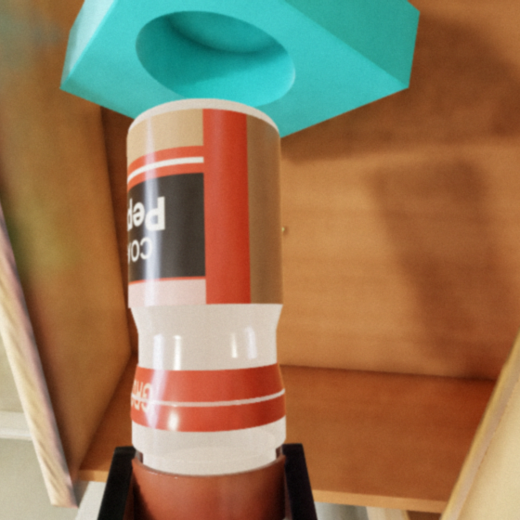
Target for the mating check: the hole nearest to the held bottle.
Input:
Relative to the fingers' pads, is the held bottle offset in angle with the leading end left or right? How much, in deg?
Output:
0°

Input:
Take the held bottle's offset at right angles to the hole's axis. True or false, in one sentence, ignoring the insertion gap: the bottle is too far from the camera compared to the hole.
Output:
False, it is not too far from the camera.

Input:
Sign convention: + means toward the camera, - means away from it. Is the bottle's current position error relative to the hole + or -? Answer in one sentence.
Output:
The error is +.

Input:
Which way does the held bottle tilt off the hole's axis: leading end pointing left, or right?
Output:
left

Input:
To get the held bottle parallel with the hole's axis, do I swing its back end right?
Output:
no

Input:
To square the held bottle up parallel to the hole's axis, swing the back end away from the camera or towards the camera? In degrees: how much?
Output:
away, 2°

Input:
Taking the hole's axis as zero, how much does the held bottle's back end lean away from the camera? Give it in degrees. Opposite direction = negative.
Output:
-2

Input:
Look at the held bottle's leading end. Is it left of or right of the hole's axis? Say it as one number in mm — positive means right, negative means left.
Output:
0
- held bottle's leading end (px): [204, 131]
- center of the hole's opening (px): [215, 67]
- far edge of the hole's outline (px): [209, 104]
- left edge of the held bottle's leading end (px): [130, 129]
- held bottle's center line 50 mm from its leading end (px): [206, 272]
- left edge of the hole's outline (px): [135, 49]
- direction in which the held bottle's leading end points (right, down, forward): [-0.02, -1.00, 0.05]
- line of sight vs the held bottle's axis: 66°
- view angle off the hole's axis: 61°
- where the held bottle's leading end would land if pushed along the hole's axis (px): [215, 64]
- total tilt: 10°
